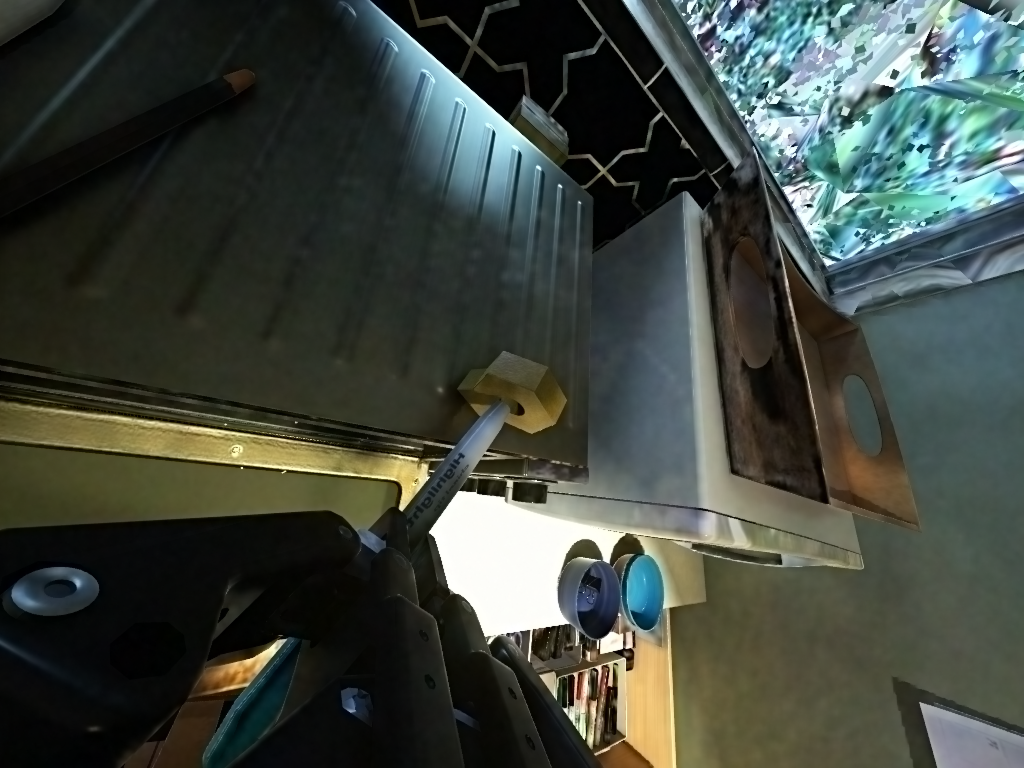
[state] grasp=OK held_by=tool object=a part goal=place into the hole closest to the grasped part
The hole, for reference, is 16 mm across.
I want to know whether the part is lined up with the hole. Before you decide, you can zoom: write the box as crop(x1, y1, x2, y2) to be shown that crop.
crop(430, 380, 540, 490)
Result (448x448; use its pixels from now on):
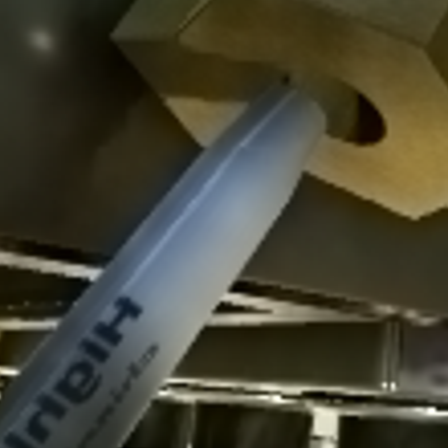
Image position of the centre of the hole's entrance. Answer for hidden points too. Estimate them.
[332, 107]
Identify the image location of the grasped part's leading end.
[298, 106]
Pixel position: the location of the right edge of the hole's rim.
[383, 138]
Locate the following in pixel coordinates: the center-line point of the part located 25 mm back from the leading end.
[187, 252]
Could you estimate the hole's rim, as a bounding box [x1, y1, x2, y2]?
[280, 68, 385, 145]
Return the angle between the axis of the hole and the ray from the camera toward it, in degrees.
62.5
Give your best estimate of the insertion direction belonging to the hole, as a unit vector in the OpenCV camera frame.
[0.45, -0.73, 0.52]
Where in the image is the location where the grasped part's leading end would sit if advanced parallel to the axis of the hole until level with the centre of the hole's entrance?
[312, 84]
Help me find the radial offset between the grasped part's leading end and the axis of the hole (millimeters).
4.8
